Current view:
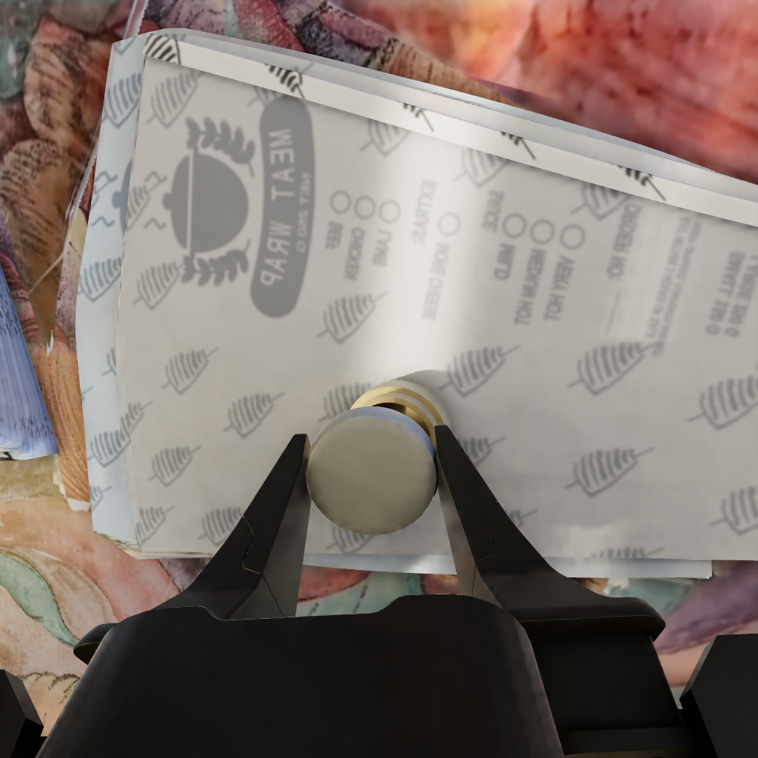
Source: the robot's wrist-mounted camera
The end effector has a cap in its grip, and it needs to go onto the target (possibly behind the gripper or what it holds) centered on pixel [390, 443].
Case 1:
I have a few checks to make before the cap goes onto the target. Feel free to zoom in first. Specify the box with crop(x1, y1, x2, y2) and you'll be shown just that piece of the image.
crop(260, 350, 470, 560)
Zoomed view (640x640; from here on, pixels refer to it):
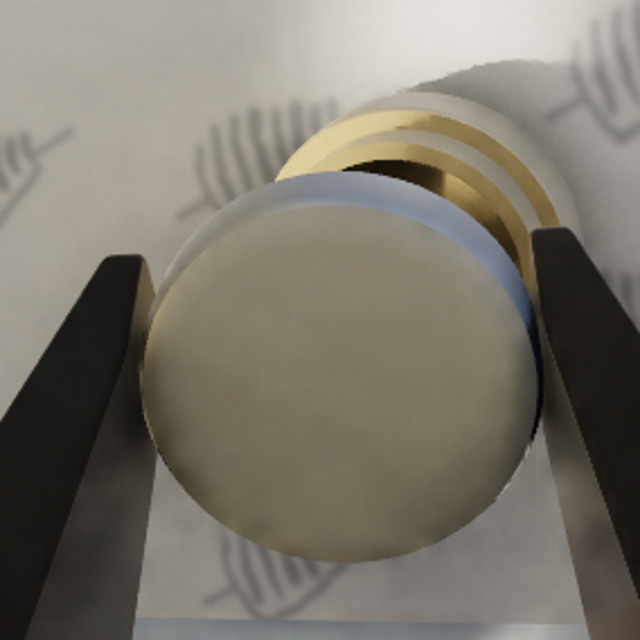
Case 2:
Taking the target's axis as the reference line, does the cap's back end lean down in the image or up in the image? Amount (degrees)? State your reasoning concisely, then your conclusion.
Leading end at [344, 352]
10 mm back along its center line: [337, 399]
If it were straight, that would be at [316, 388]
The difference has a component of 10.4 px down in the image
At about 9.98 px/mm, that's 10.4 / 9.98 = 1.0 mm
Its back end leans asin(1.0 / 10) = 6° that way, so its leading end points up in the image
Final answer: 6° down
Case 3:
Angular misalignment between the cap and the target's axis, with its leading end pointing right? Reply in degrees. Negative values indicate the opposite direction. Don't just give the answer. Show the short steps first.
Leading end at [344, 352]
10 mm back along its center line: [337, 399]
If it were straight, that would be at [316, 388]
The difference has a component of 20.5 px right
At about 10.19 px/mm, that's 20.5 / 10.19 = 2.0 mm
Its back end leans asin(2.0 / 10) = 12° that way, so its leading end points left
Final answer: -12
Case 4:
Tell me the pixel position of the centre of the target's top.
[397, 284]
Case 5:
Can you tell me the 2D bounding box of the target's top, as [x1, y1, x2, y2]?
[257, 141, 541, 422]
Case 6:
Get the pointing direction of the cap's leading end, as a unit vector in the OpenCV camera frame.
[0.05, -0.29, 0.96]
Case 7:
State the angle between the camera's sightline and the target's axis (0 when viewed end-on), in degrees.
22
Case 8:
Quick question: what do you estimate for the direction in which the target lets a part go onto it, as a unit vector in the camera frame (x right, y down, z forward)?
[0.25, -0.18, 0.95]
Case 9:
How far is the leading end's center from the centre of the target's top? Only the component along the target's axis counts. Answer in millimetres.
24.5 mm
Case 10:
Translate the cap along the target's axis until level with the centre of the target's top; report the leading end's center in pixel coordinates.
[399, 281]
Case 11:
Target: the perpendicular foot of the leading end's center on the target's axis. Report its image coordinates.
[341, 356]
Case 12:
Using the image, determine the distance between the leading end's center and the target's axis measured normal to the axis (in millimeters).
0.5
